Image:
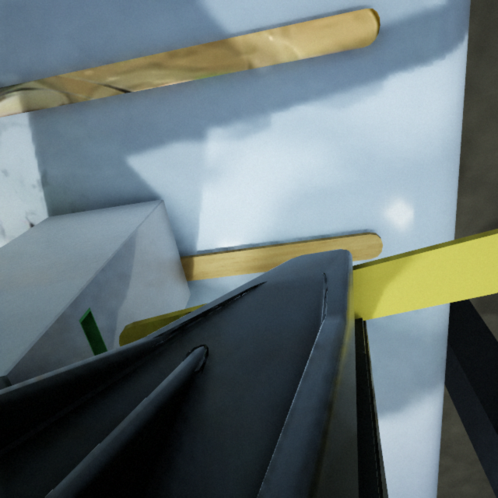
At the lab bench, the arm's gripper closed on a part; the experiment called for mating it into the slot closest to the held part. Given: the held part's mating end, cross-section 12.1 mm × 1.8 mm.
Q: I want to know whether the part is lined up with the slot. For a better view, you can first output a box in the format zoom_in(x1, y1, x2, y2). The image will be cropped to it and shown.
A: zoom_in(50, 300, 170, 420)
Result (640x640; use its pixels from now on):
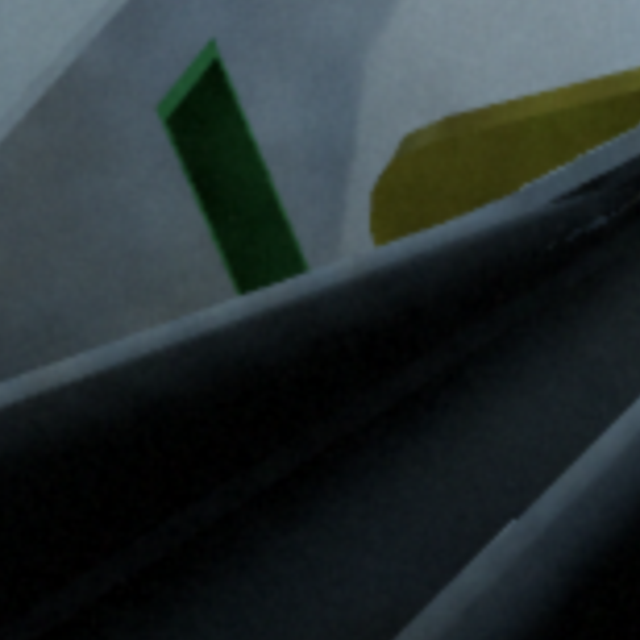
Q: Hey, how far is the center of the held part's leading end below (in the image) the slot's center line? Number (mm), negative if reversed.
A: 1.8
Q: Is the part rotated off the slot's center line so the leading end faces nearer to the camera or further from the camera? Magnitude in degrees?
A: Further, 4°
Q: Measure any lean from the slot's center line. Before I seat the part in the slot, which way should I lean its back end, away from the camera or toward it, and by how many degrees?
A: Away from the camera, by 4 degrees.
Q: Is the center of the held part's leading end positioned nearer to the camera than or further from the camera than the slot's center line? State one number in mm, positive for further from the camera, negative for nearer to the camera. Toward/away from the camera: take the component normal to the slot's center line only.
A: 5.1
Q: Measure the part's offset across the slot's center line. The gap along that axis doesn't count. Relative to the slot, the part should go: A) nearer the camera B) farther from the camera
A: A
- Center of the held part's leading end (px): [392, 259]
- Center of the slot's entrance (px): [252, 230]
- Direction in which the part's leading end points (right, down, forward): [-0.95, 0.26, 0.20]
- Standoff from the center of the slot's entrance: 3.7 mm
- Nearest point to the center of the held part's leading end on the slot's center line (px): [332, 222]
